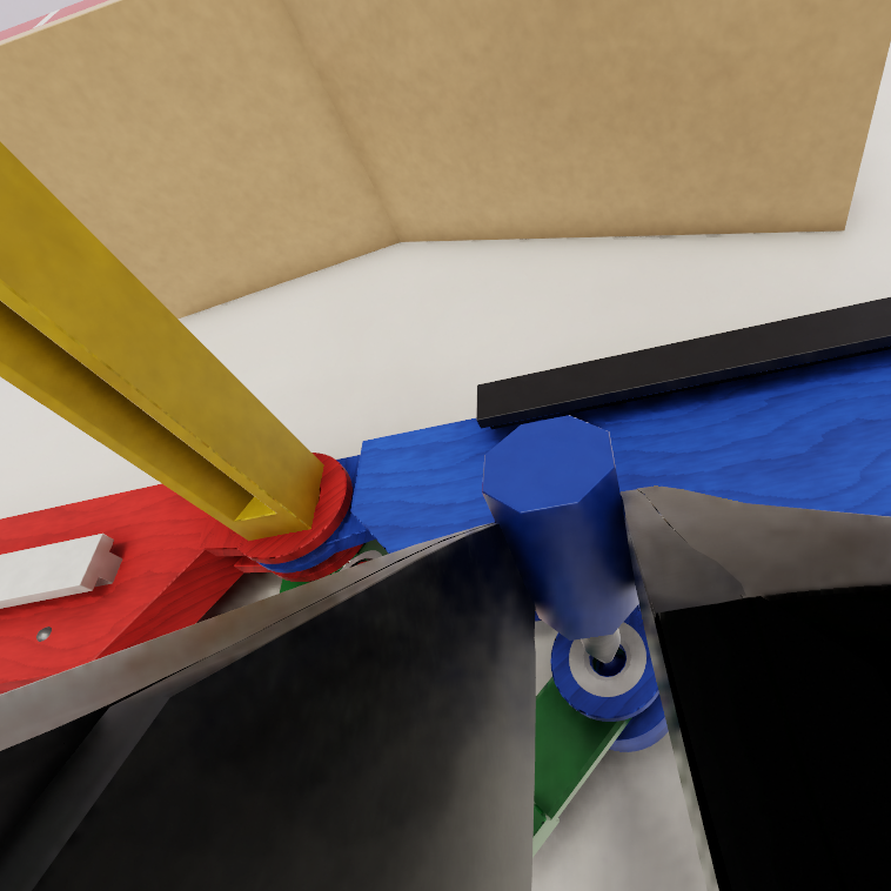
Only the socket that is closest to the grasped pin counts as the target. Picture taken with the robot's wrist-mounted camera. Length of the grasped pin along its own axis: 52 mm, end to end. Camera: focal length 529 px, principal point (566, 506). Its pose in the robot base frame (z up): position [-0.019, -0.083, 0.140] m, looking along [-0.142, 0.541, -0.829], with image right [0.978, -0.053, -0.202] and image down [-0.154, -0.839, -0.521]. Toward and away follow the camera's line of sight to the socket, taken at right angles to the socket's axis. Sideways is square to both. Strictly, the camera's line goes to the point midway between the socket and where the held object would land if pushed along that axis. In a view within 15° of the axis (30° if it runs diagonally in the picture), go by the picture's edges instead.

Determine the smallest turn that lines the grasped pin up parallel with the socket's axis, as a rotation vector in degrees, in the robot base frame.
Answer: [10, -1, 0]

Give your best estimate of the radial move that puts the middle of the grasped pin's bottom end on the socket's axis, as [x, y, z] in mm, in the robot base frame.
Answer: [-0.7, 2.2, 0.0]

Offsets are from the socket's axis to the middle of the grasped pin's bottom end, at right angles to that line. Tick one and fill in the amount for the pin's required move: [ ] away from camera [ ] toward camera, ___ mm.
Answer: Away from camera, 2 mm

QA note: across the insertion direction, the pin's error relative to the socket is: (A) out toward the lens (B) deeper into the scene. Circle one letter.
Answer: A

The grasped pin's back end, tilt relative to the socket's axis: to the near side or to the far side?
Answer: far side

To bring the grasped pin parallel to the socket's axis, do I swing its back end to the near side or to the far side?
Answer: near side

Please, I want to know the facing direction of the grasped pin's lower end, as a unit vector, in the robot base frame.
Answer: [-0.01, -0.17, -0.98]

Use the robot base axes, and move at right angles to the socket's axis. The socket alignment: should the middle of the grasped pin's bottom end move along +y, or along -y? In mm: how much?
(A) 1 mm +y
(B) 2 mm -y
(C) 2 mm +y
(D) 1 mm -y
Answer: C

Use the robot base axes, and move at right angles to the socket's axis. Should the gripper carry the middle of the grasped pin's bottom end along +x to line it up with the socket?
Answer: no
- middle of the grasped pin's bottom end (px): (606, 657)
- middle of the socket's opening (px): (607, 656)
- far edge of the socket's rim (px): (598, 638)
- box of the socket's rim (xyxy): [586, 636, 628, 677]
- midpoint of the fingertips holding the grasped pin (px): (559, 481)
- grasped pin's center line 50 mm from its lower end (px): (550, 474)
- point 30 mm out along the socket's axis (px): (580, 602)
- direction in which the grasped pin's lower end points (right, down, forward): [0.19, 0.66, 0.72]

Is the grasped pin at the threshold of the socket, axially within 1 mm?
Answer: no
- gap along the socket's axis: 7 mm
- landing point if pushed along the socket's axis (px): (611, 667)
